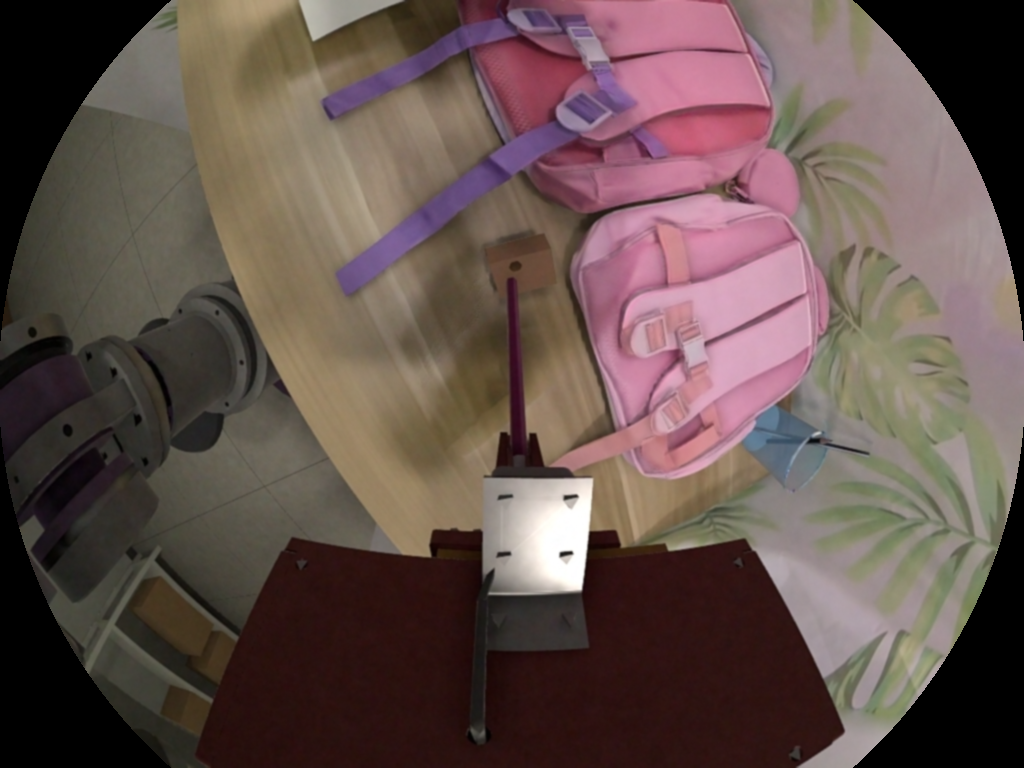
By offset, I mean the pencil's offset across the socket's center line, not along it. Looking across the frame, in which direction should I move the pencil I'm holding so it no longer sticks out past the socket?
To the right.
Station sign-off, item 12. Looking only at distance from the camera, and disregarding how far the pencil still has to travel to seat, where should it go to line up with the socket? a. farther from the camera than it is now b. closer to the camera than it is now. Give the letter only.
b
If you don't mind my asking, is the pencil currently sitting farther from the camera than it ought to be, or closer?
farther
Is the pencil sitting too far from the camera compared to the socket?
Yes
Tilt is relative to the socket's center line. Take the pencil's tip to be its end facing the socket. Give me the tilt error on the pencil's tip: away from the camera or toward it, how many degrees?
Away from the camera, 6.1°
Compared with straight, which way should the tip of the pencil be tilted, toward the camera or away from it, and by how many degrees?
Toward the camera, 6.1°
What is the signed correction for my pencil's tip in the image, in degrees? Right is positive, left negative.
-6.7°
